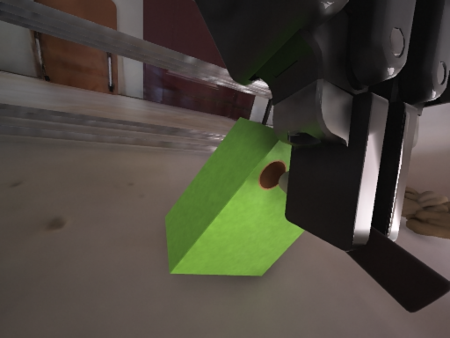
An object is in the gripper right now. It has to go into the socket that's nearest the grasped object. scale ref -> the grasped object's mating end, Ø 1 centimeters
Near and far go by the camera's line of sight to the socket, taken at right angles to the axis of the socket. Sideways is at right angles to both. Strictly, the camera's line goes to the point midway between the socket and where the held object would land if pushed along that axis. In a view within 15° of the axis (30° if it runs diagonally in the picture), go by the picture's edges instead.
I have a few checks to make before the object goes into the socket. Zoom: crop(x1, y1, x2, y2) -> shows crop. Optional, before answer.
crop(220, 130, 320, 230)
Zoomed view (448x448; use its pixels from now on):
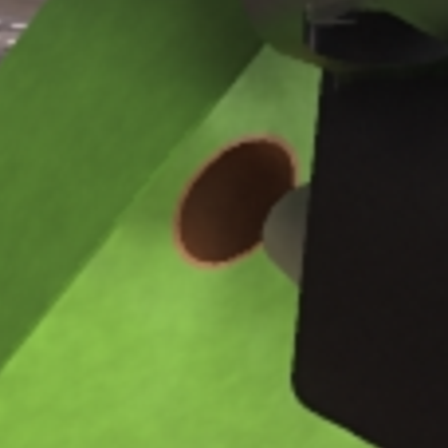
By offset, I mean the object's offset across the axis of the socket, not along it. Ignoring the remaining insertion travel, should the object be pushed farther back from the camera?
No.
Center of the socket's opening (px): (238, 204)
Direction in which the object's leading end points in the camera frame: [-0.27, -0.48, 0.84]
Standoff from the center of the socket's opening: 7 mm
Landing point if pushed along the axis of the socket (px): (257, 189)
